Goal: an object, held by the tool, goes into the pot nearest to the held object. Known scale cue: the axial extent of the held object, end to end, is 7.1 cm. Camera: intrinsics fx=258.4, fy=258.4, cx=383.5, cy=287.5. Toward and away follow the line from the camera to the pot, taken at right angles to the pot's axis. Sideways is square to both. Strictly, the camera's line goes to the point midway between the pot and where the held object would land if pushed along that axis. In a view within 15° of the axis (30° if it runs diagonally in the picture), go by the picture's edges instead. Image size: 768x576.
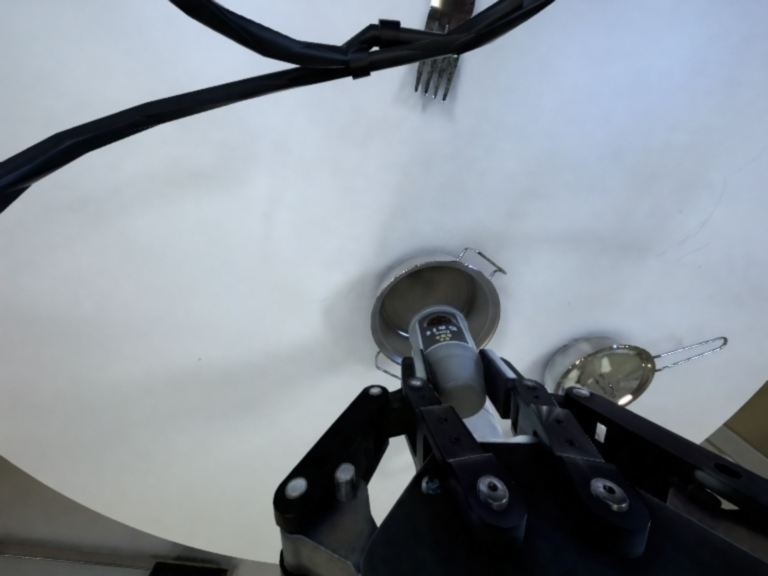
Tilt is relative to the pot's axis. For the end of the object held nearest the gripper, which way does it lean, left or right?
left
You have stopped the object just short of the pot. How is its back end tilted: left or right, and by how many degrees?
Left, 2.3°
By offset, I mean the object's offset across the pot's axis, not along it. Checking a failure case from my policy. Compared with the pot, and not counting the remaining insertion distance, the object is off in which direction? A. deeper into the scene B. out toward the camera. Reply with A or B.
A
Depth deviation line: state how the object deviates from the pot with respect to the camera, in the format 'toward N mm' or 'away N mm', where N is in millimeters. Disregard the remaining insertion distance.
away 5 mm
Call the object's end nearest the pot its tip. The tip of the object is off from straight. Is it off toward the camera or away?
away
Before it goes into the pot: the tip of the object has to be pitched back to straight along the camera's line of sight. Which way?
Toward the lens
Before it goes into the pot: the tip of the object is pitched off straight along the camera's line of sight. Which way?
Away from the lens
